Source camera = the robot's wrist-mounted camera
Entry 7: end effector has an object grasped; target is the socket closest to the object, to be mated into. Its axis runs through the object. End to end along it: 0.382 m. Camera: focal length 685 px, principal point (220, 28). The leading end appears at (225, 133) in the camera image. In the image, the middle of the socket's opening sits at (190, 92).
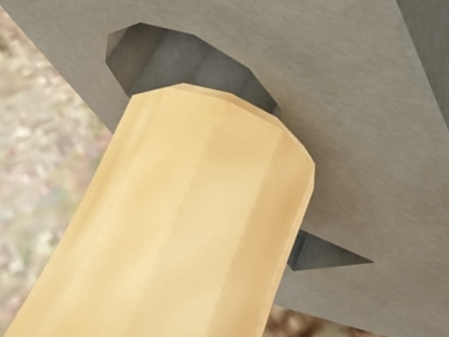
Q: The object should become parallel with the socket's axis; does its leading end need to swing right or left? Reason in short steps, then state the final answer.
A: Leading end at (225, 133)
30 mm back along its center line: (149, 314)
If it were straight, that would be at (136, 306)
The difference has a component of 15.1 px right
At about 7.17 px/mm, that's 15.1 / 7.17 = 2.1 mm
Its rear end leans asin(2.1 / 30) = 4° that way, so its leading end points left
Answer: right
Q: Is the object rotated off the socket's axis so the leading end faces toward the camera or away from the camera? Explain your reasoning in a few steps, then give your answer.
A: If it were straight, the object would be seen about 64° from end-on
It's seen about 66° from end-on
Its rear end leans 66 - 64 = 2° away from the camera, so its leading end points toward the camera
Answer: toward
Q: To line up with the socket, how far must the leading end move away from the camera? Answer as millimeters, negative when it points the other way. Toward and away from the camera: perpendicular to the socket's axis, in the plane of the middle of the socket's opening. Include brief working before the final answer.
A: Leading end at (225, 133), socket at (190, 92)
Gap along the axis ≈ 6.1 mm
Pushed straight in, it lands at (240, 103)
Its miss has a component of 13.7 px toward the camera
Scale that way ≈ 2.77 px/mm
Offset = 13.7 / 2.77 = 4.9 mm
Answer: 4.9
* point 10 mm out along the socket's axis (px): (164, 138)
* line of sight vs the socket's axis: 62 deg
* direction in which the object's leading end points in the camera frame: [0.36, -0.77, 0.53]
